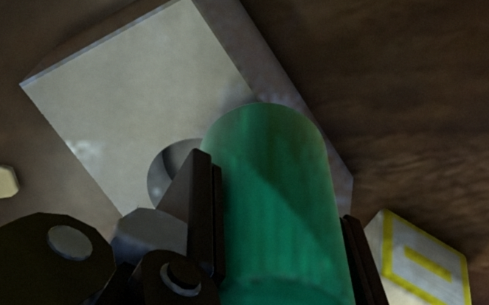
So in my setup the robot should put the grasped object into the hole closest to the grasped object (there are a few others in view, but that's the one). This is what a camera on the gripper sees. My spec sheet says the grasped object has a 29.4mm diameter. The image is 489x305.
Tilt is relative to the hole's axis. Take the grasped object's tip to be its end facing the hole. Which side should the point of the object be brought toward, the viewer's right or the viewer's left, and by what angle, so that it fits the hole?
The viewer's right, 9°
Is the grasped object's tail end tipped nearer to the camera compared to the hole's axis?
Yes
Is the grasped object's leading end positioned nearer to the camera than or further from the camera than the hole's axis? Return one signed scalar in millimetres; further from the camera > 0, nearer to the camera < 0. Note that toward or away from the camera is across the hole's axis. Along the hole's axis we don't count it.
-20.0
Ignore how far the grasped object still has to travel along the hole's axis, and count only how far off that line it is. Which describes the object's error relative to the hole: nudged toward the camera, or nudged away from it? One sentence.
It's nudged toward the camera.
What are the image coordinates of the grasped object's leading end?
(262, 157)
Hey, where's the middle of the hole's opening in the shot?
(206, 190)
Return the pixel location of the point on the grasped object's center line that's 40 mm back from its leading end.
(267, 270)
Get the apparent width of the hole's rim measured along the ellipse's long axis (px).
122 px
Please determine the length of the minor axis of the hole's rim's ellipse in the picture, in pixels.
98 px
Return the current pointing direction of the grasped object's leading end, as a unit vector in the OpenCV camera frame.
[-0.06, -0.42, 0.91]
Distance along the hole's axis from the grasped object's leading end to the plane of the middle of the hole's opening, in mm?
7.6 mm
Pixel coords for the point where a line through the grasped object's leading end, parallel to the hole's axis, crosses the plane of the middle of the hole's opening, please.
(267, 139)
